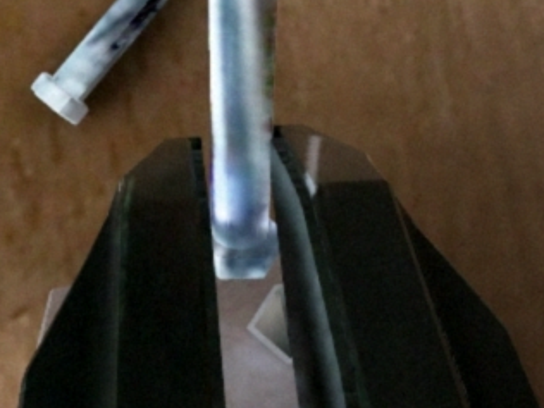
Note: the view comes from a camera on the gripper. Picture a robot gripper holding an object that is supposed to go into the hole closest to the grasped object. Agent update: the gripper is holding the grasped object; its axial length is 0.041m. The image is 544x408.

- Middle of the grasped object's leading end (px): (239, 253)
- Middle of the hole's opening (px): (313, 315)
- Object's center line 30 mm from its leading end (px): (243, 60)
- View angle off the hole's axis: 52°
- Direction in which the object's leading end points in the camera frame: [-0.02, 0.82, 0.57]
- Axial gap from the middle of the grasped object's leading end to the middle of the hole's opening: 12 mm
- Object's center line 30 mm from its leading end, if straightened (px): (193, 47)
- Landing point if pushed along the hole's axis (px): (255, 325)
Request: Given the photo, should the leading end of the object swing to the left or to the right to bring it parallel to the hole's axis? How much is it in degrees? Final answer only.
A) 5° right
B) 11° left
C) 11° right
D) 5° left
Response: C
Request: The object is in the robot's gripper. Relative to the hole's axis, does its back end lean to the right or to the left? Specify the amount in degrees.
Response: Right, 11°
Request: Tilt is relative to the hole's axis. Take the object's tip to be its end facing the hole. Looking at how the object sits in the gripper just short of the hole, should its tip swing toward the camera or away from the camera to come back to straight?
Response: Its tip should swing 10° toward the camera.
